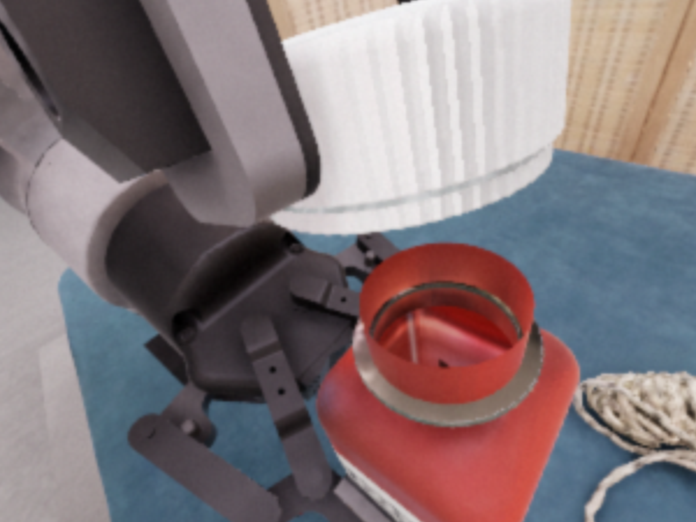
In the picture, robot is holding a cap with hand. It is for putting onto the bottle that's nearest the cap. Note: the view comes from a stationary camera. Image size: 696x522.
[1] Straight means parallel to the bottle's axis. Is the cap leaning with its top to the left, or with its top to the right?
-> Top to the left
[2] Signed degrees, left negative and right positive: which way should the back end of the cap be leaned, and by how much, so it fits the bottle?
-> +4°
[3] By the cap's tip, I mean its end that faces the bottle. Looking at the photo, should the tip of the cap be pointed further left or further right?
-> It should be pointed further left.
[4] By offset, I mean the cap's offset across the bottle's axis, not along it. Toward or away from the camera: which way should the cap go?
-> Away from the camera
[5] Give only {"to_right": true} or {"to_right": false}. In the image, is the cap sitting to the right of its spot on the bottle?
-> {"to_right": false}
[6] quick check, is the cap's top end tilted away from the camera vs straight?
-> yes
